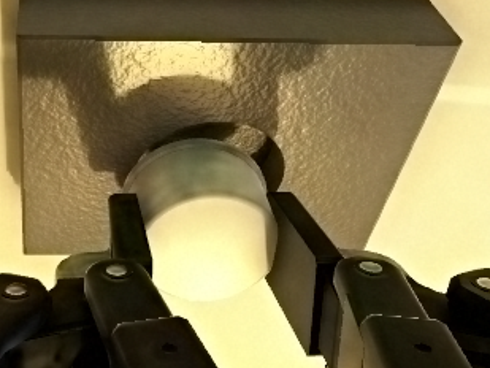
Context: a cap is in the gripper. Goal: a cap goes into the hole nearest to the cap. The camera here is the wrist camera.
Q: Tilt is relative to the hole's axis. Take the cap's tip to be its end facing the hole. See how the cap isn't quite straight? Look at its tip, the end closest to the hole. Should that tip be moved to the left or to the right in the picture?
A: Right
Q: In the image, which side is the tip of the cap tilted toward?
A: Left
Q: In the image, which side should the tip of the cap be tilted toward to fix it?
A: Right
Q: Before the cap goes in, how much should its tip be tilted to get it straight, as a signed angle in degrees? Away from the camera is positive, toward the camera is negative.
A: -10°
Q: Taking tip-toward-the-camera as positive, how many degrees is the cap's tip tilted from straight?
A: -10 degrees
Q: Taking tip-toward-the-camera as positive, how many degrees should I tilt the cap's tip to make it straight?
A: 10 degrees
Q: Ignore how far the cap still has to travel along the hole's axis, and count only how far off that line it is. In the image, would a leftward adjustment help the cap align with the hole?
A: No
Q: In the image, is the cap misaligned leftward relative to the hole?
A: Yes
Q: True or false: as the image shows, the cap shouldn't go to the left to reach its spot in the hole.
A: True
